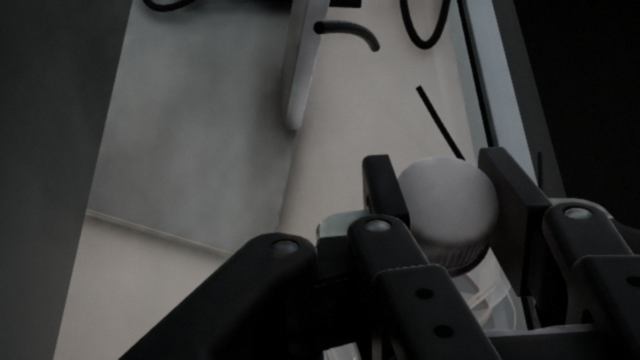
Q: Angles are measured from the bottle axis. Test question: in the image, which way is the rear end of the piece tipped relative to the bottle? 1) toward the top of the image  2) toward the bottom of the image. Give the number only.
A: 1
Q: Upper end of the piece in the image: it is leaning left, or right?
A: left
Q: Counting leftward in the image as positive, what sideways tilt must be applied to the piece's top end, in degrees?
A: -7°
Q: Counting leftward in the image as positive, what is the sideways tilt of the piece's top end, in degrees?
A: 7°
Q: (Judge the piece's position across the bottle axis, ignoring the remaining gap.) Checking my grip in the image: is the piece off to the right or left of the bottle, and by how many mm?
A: Left, 8.3 mm
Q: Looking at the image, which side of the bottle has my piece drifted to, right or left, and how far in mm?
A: Left, 8.3 mm
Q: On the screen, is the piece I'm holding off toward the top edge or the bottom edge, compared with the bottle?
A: top
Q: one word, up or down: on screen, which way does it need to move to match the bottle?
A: down
